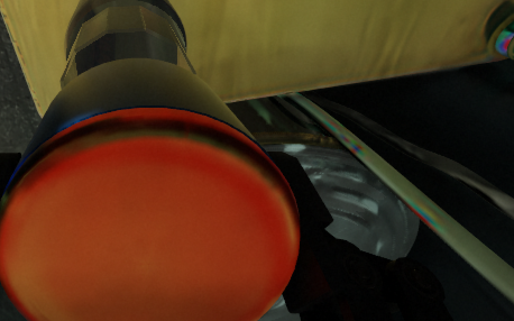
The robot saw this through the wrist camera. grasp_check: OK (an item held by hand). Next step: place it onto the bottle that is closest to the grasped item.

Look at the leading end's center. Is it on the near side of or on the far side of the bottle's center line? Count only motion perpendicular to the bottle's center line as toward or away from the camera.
Far side
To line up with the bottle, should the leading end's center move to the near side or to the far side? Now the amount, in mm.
5 mm to the near side
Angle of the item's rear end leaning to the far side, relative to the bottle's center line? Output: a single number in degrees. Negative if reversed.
-12
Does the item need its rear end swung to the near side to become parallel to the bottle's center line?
No
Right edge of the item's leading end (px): (230, 142)
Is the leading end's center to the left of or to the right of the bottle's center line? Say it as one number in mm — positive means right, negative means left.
1
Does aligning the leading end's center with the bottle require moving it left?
Yes
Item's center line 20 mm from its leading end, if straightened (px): (140, 202)
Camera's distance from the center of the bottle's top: 11.5 cm
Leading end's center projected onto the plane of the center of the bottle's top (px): (131, 101)
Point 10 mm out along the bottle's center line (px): (129, 106)
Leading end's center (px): (135, 150)
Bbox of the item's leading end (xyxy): [40, 57, 230, 225]
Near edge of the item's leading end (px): (128, 57)
